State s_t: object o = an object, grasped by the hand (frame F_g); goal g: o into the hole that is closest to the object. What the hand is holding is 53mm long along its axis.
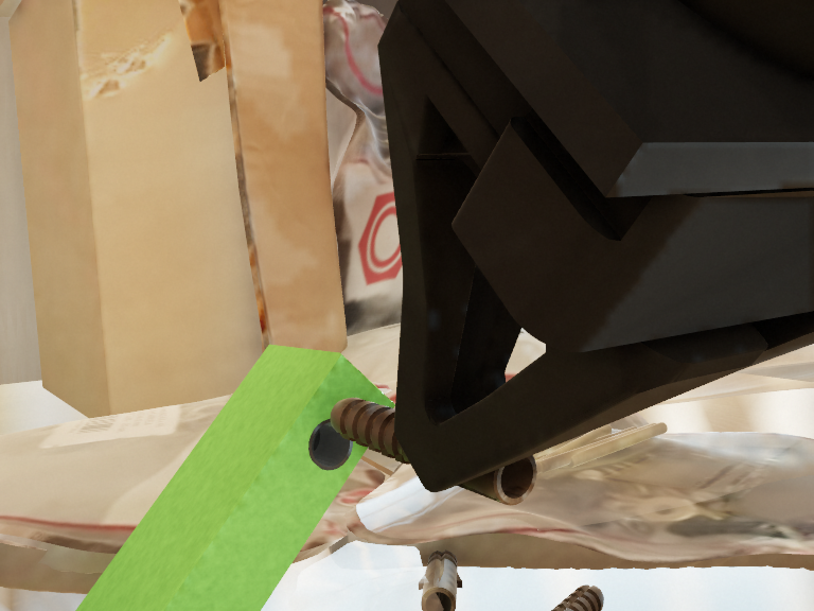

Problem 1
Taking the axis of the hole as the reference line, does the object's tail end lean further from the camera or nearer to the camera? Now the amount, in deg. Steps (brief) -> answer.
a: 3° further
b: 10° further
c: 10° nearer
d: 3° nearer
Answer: If it were straight, the object would be seen about 33° from end-on
It's seen about 36° from end-on
Its tail end leans 36 - 33 = 3° further from the camera, so its leading end points nearer to the camera
Answer: a
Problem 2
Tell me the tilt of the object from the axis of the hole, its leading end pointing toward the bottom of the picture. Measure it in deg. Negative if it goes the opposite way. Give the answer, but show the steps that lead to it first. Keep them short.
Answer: Leading end at (343, 415)
50 mm back along its center line: (505, 473)
If it were straight, that would be at (499, 448)
The difference has a component of 22.6 px toward the bottom of the picture
At about 5.93 px/mm, that's 22.6 / 5.93 = 3.8 mm
Its tail end leans asin(3.8 / 50) = 4° that way, so its leading end points toward the top of the picture
Answer: -4
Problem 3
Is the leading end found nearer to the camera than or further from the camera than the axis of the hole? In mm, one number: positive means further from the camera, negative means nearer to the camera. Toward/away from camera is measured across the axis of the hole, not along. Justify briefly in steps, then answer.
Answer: Leading end at (343, 415), hole at (331, 444)
Gap along the axis ≈ 13.6 mm
Pushed straight in, it lands at (311, 408)
Its miss has a component of 27.9 px nearer to the camera
Scale that way ≈ 3.86 px/mm
Offset = 27.9 / 3.86 = 7.2 mm
Answer: -7.2
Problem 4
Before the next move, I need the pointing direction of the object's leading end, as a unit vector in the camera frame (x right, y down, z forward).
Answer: [-0.60, -0.11, 0.79]
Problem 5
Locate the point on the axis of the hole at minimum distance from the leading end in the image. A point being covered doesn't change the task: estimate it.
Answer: (364, 453)
